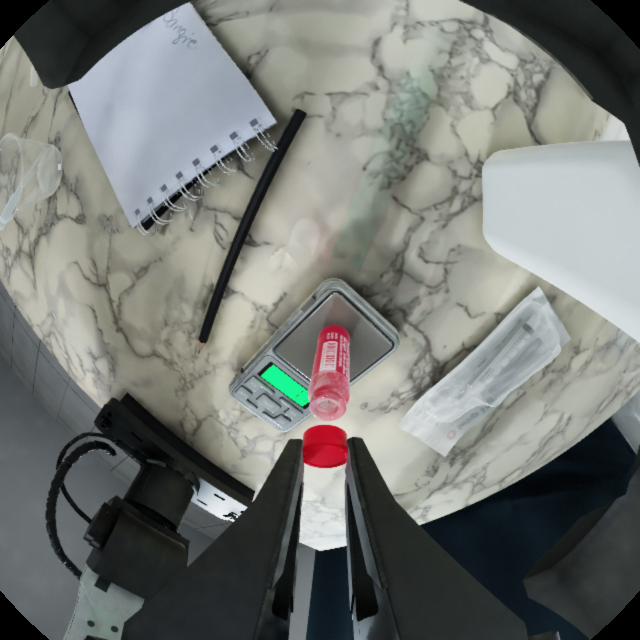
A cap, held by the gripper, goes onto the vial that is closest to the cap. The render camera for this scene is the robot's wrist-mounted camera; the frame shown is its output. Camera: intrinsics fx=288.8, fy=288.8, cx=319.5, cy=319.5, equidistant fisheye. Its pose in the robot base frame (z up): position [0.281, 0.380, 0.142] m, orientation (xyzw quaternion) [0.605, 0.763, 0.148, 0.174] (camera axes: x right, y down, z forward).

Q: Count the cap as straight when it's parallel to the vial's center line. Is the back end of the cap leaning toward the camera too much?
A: No
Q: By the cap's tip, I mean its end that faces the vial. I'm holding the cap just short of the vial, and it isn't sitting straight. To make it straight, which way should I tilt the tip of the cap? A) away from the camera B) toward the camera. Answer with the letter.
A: A
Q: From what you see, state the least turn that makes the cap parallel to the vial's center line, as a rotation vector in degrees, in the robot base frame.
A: [5, -7, 0]
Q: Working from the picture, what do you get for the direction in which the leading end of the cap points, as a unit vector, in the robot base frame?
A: [-0.13, -0.09, -0.99]
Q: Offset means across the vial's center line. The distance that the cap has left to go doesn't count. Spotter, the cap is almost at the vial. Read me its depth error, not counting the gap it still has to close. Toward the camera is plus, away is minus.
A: +3.2 mm
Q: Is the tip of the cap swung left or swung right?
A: It's swung left.
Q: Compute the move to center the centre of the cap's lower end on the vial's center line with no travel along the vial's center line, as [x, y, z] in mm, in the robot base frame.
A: [3.2, 0.4, 0.0]
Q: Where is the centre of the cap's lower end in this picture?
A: [325, 436]
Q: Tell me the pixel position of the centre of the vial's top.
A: [327, 409]
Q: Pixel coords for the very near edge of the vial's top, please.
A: [328, 395]
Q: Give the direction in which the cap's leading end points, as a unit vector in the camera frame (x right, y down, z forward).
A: [0.02, -0.56, 0.83]
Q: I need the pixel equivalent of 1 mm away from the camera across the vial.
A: 1.7
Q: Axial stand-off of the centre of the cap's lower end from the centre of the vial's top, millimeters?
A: 18.1 mm
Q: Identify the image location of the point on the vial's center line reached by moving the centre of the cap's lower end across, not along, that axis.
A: [324, 441]
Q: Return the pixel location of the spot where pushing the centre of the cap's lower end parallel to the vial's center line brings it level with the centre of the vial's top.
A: [328, 403]
